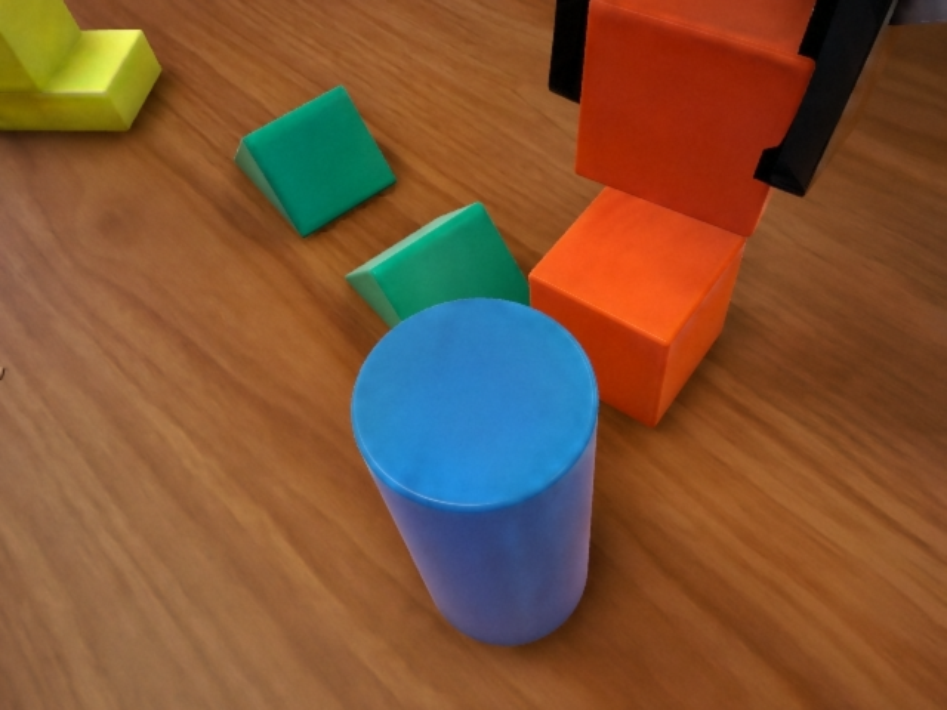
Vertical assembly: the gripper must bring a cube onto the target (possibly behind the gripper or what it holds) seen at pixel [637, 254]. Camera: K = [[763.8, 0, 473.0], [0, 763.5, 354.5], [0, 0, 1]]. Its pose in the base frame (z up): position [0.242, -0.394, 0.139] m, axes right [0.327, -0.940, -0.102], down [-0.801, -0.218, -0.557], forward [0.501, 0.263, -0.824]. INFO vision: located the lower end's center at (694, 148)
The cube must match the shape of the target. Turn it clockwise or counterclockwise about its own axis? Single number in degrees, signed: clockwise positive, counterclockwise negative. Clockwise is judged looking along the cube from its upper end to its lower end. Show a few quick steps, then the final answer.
Across its lower end, its midline runs from (612, 119) to (782, 178)
Matched to the target, that would run from (617, 114) to (778, 184)
So it's rolled about 6° counterclockwise
Answer: 6

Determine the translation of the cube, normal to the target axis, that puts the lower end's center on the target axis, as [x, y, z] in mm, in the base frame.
[-4.6, 6.4, 0.0]

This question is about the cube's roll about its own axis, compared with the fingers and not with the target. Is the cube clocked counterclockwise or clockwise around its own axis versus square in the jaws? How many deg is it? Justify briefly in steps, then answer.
Across its lower end, its midline runs from (612, 119) to (782, 178)
Square in the fingers, that would run from (616, 115) to (779, 183)
So it's rolled about 5° counterclockwise
Answer: counterclockwise, 5°

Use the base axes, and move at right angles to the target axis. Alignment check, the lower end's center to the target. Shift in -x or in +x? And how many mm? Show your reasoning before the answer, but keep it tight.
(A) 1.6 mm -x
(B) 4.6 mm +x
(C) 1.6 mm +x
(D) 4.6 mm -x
Move right ≈ -6.8 mm, along [0.10, -1.00, 0.00]
Move away from the camera ≈ -3.9 mm, along [1.00, 0.10, 0.00]
x: -6.8 × 0.1 + -3.9 × 1.0 = -4.6 mm
Answer: D

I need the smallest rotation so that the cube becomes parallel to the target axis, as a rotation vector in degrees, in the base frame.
[-4, 0, 0]

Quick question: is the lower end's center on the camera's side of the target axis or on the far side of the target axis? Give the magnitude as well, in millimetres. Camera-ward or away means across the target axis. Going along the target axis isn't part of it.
far side, 3.9 mm

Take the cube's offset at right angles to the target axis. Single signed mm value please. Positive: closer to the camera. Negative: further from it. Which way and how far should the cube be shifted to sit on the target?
3.9

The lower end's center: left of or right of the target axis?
right

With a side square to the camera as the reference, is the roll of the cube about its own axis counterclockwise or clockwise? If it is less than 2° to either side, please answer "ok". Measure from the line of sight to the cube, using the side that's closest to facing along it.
clockwise

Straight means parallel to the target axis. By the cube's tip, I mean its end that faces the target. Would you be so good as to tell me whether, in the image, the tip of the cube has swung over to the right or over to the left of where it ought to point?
It has swung 4° over to the left.

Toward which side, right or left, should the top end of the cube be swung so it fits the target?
left

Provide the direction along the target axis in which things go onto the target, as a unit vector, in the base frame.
[0.00, 0.00, -1.00]
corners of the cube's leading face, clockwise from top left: (648, 69), (812, 121), (749, 242), (571, 175)
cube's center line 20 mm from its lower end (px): (723, 36)
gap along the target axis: 22.3 mm
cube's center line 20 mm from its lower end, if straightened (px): (714, 35)
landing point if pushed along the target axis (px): (677, 242)
